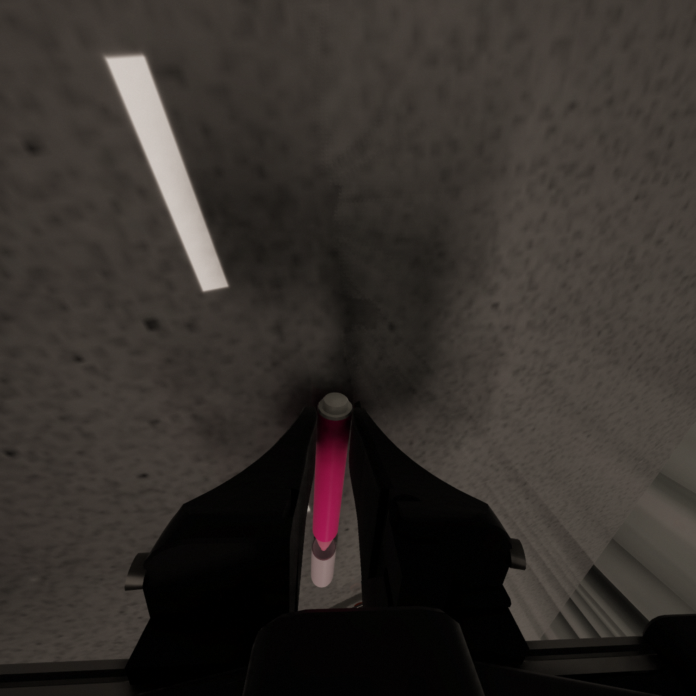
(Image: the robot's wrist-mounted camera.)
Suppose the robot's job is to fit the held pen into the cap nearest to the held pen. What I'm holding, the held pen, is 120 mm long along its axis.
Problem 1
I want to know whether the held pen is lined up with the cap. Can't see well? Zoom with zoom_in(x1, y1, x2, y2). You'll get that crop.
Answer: zoom_in(270, 510, 370, 610)
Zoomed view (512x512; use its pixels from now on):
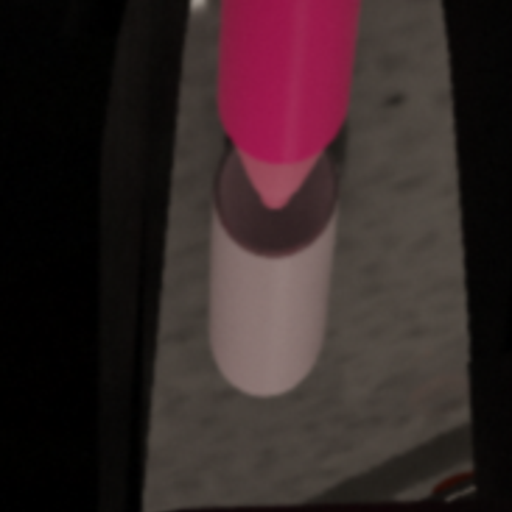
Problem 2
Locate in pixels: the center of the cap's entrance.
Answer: (276, 185)
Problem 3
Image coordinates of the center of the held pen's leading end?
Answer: (275, 197)
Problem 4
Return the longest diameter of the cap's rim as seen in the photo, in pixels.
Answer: 128
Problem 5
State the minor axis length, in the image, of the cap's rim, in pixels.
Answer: 112
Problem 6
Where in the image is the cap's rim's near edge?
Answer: (272, 251)
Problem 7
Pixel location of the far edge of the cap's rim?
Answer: (280, 123)
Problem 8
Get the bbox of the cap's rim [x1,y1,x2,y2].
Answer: [219, 124, 332, 251]
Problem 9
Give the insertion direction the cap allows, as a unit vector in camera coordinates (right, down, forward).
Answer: [-0.08, 0.89, 0.44]
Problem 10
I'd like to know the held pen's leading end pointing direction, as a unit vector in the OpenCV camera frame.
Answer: [-0.09, 0.89, 0.44]
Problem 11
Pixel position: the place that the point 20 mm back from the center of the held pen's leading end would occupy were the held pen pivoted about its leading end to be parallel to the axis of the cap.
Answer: (281, 105)
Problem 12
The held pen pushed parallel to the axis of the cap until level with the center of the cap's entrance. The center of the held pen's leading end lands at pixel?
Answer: (274, 202)
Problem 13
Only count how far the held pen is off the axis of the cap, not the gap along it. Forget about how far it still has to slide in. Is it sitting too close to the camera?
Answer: Yes
